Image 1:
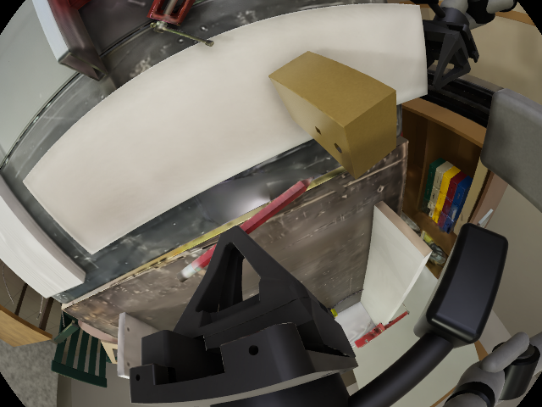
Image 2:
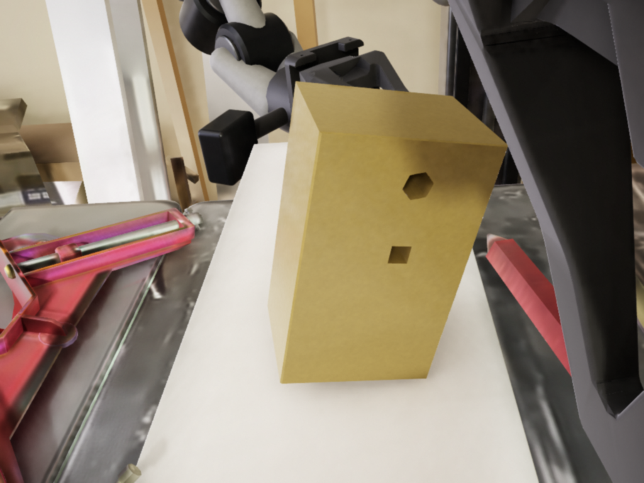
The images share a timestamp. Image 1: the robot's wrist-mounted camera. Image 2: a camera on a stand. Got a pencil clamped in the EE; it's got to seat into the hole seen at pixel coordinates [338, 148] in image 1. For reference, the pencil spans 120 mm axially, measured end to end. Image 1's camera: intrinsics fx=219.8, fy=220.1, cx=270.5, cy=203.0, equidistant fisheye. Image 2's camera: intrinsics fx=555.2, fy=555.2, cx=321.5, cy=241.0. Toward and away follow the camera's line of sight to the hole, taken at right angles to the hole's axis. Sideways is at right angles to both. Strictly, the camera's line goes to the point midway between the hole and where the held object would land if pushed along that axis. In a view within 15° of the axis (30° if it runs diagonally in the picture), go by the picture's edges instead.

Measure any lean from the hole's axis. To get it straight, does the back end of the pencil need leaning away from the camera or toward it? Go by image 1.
Away from the camera
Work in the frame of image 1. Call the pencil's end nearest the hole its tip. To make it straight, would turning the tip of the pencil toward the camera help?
Yes
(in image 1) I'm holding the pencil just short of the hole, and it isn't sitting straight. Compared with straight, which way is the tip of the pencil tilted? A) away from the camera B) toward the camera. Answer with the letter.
A
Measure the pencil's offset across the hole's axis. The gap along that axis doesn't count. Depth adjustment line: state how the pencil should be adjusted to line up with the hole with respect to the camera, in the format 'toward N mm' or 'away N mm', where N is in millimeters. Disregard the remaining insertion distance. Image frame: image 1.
toward 9.6 mm
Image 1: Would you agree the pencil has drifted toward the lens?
No
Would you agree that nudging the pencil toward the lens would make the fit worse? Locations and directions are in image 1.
No
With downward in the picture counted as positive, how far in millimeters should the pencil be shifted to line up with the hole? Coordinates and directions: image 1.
-5.6 mm
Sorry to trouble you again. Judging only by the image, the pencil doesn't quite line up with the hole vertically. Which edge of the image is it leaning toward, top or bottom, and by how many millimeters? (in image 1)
Bottom, 5.6 mm
